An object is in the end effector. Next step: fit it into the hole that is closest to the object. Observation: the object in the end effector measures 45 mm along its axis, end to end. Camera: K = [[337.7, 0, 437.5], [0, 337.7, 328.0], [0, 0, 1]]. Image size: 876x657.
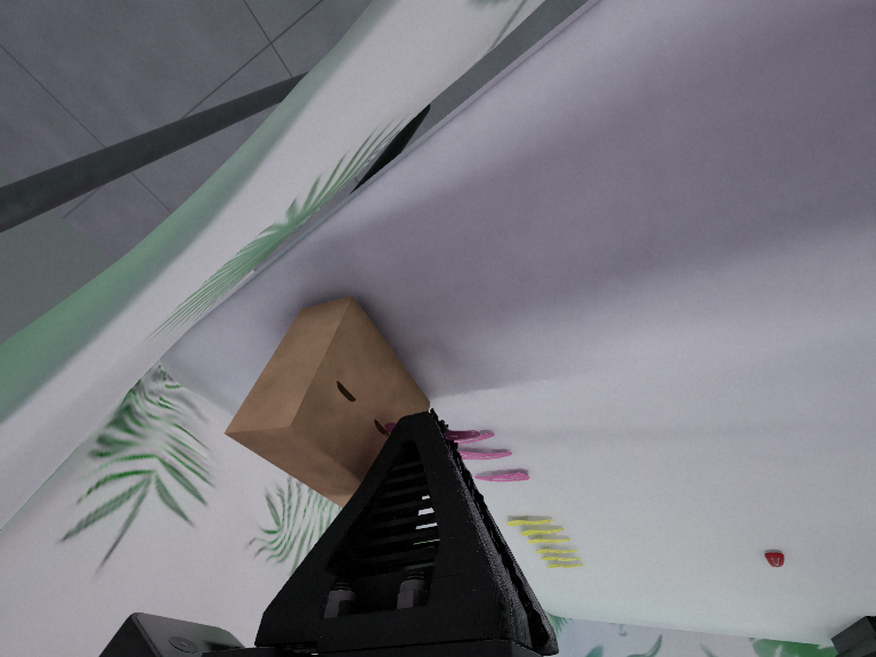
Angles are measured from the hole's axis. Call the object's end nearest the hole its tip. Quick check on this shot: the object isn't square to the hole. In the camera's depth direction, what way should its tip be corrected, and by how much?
Toward the camera, 4.5°
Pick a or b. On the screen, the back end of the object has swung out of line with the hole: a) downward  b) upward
a
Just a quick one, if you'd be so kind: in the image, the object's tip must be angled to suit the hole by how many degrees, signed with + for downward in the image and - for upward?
+7.3°
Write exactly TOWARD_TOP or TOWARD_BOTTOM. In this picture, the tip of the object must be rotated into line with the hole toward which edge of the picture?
TOWARD_BOTTOM
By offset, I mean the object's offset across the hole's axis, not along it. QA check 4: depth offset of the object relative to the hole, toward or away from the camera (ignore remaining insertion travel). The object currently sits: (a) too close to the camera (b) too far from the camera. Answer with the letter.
a
